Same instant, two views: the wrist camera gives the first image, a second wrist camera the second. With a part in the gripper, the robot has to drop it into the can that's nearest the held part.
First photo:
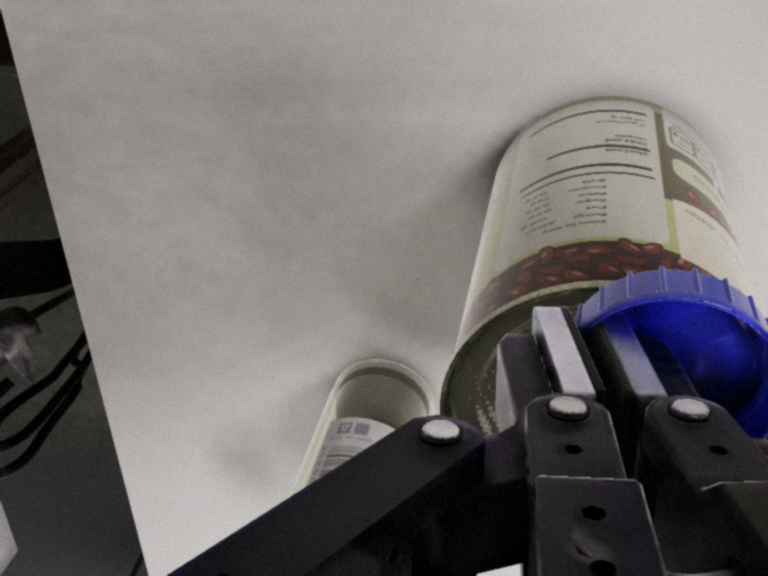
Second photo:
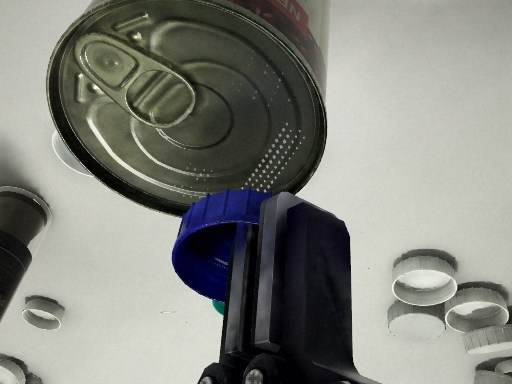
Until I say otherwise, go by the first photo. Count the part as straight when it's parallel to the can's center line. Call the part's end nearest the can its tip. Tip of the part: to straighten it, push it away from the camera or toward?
Toward

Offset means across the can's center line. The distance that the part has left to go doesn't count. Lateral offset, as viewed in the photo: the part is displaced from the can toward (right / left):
Right

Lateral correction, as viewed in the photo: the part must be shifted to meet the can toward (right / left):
Left

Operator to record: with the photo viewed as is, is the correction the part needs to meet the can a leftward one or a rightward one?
Leftward

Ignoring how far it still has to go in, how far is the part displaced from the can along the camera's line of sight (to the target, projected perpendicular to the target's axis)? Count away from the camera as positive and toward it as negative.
-29.7 mm

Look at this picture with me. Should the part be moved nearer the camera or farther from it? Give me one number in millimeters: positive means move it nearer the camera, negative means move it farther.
-29.7 mm

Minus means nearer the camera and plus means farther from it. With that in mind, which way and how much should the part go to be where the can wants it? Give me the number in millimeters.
+29.7 mm
